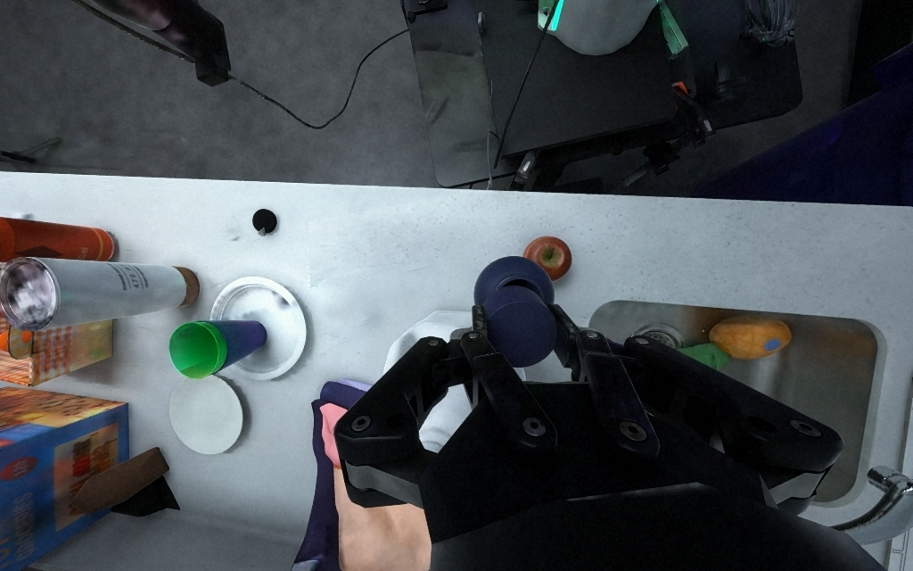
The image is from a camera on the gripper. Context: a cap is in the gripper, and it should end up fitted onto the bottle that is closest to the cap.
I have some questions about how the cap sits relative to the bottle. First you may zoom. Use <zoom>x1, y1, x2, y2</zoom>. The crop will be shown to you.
<zoom>450, 240, 560, 350</zoom>
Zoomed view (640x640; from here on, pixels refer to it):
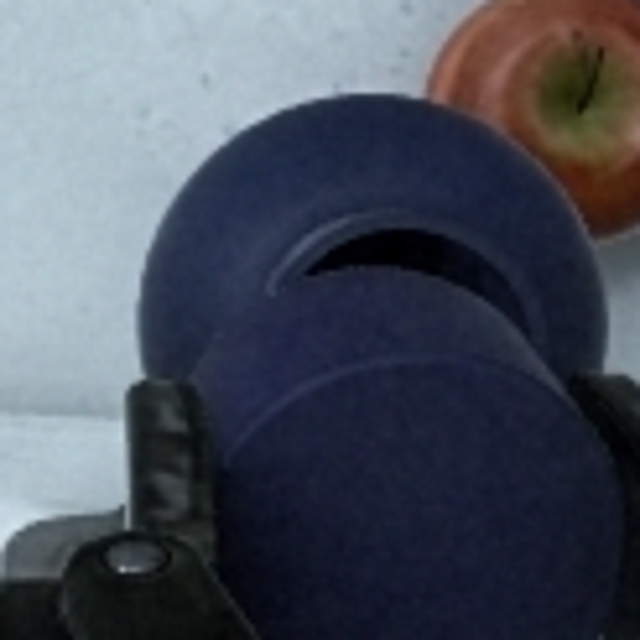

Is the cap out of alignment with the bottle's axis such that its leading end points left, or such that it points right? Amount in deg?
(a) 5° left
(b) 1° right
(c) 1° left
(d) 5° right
a

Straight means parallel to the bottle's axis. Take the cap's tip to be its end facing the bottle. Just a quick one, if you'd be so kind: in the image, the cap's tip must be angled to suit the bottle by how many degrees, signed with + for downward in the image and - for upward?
+15°

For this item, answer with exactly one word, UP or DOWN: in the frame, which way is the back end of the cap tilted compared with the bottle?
DOWN

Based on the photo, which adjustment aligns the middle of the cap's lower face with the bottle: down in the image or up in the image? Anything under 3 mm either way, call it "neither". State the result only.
up

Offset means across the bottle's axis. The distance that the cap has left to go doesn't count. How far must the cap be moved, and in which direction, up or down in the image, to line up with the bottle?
7.3 mm up
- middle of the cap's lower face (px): (361, 443)
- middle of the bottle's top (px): (401, 356)
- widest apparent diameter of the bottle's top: 295 px
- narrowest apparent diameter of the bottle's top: 283 px
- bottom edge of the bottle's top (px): (399, 500)
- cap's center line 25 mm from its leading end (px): (404, 547)
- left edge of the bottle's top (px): (255, 354)
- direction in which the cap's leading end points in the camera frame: [0.03, -0.30, 0.95]
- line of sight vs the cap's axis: 26°
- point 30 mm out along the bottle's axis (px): (433, 386)
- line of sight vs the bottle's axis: 9°

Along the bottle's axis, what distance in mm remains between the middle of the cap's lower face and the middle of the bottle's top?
Unclear from nearly end-on: probably 14 to 35 mm. A side view would help.
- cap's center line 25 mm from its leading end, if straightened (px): (384, 485)
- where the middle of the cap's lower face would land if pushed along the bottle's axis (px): (344, 412)
